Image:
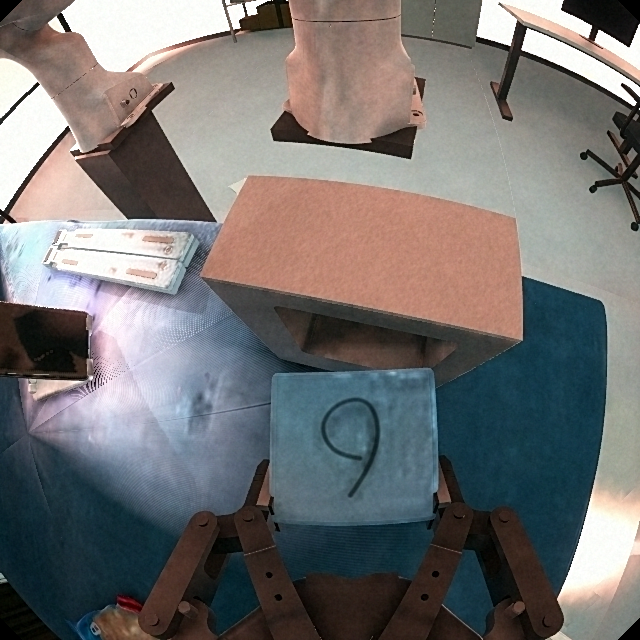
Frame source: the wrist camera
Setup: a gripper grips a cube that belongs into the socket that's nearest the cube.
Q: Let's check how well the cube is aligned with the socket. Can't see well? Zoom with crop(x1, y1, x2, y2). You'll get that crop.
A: crop(180, 270, 480, 570)
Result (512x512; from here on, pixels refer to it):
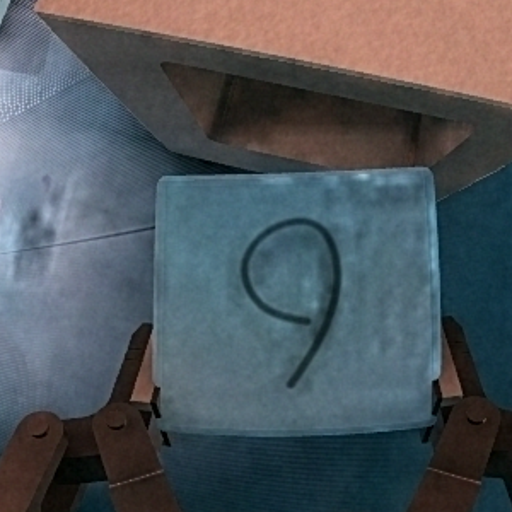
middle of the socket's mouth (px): (312, 136)
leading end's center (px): (296, 185)
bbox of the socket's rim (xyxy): [156, 59, 482, 183]
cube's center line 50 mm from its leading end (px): (299, 345)
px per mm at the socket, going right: 3.6
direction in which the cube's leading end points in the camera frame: [-0.01, -0.96, 0.29]
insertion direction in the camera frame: [0.25, -0.92, 0.31]
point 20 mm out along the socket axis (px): (296, 205)
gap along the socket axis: 12 mm
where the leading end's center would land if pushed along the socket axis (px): (304, 148)
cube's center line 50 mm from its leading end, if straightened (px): (256, 342)
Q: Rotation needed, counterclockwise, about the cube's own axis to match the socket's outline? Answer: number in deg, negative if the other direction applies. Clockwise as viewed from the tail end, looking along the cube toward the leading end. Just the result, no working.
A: 0
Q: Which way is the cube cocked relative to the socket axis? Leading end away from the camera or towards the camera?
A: towards
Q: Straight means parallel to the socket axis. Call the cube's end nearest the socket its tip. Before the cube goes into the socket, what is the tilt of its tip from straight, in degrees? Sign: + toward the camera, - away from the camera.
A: +3°
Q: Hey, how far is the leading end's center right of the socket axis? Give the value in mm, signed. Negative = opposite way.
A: -2
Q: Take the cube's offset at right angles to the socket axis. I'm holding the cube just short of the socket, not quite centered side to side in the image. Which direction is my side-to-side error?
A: Leftward.
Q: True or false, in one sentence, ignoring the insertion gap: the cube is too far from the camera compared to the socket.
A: True, it is too far from the camera.
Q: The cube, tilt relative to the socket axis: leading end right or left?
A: left
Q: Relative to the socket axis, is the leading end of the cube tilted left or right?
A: left
